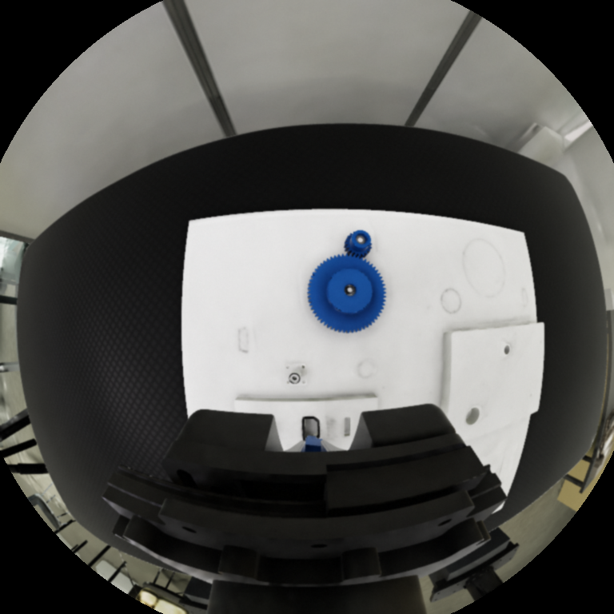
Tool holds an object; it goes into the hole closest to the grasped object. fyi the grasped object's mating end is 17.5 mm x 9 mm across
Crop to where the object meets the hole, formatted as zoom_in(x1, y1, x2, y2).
zoom_in(250, 380, 350, 480)
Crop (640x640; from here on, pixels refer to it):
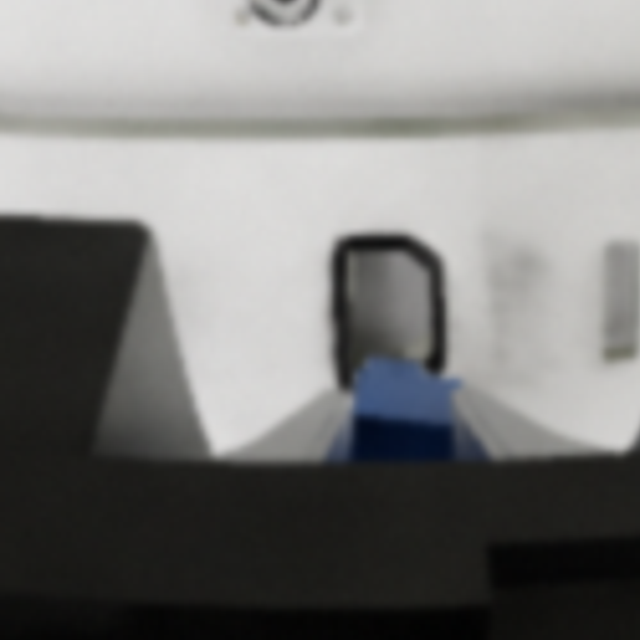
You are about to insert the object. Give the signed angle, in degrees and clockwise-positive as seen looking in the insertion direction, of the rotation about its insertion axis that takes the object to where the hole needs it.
-9°
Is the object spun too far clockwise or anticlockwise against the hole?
clockwise
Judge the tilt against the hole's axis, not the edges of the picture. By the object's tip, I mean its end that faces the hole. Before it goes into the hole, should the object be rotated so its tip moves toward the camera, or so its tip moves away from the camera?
It should be rotated so its tip moves toward the camera.
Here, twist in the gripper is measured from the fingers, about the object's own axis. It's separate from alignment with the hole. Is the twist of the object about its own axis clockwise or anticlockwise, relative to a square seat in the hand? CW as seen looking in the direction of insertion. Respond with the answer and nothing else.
Clockwise
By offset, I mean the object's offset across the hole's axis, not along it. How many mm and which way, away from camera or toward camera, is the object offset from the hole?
6.9 mm away from the camera.
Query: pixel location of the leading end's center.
(396, 424)
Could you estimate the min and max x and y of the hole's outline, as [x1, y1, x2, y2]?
[349, 250, 431, 380]
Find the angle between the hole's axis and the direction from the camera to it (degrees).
25
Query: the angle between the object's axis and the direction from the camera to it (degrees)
21
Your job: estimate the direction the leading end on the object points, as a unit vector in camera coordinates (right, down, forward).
[0.01, 0.22, 0.98]
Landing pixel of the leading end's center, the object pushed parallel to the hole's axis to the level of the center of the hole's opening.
(394, 363)
